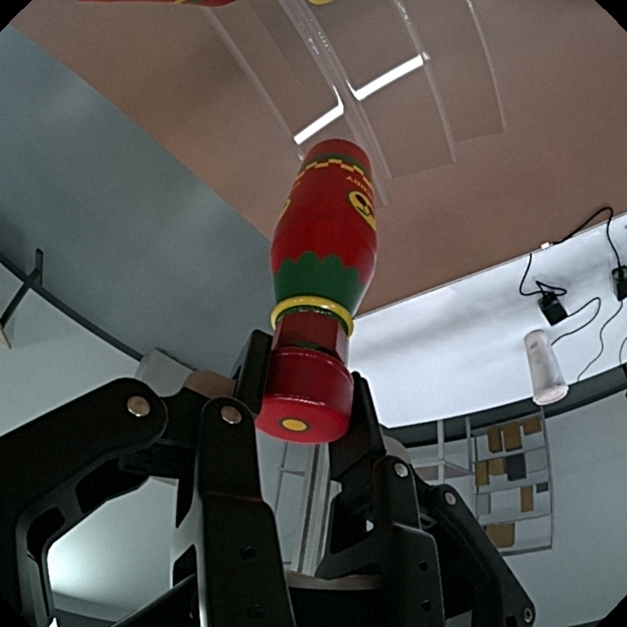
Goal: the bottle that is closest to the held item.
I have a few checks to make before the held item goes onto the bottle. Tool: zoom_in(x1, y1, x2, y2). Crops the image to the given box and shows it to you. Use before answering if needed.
zoom_in(190, 280, 400, 490)
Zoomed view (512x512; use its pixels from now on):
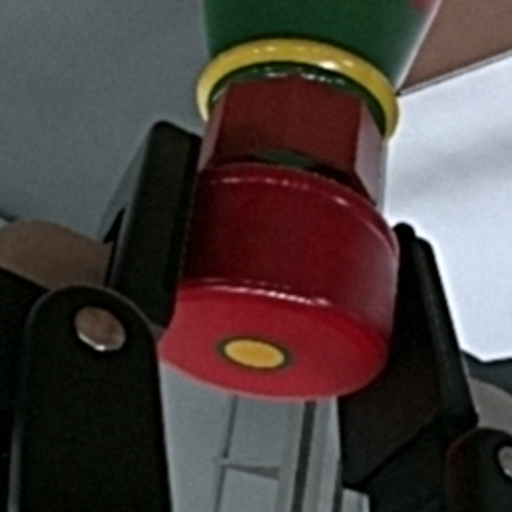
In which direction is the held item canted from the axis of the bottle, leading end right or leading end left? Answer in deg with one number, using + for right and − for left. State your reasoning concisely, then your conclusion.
Leading end at [275, 239]
10 mm back along its center line: [264, 297]
If it were straight, that would be at [265, 302]
The difference has a component of 1.6 px left
At about 7.17 px/mm, that's 1.6 / 7.17 = 0.2 mm
Its tail end leans asin(0.2 / 10) = 1° that way, so its leading end points right
Final answer: 1
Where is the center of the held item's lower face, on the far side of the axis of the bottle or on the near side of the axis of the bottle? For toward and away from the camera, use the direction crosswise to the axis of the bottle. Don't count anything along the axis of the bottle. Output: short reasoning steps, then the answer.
Leading end at [275, 239], bottle at [283, 195]
Gap along the axis ≈ 11.2 mm
Pushed straight on, it lands at [286, 174]
Its miss has a component of 20.9 px to the near side
Scale that way ≈ 3.05 px/mm
Offset = 20.9 / 3.05 = 6.9 mm
Final answer: near side
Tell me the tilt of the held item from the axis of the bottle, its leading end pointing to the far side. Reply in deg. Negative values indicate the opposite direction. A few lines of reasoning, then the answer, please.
Leading end at [275, 239]
10 mm back along its center line: [264, 297]
If it were straight, that would be at [265, 302]
The difference has a component of 3.7 px to the near side
At about 2.38 px/mm, that's 3.7 / 2.38 = 1.6 mm
Its tail end leans asin(1.6 / 10) = 9° that way, so its leading end points to the far side
Final answer: 9
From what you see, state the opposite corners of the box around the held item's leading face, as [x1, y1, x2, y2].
[156, 159, 398, 300]
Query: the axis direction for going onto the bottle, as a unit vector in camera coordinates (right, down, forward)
[0.13, -0.78, 0.61]
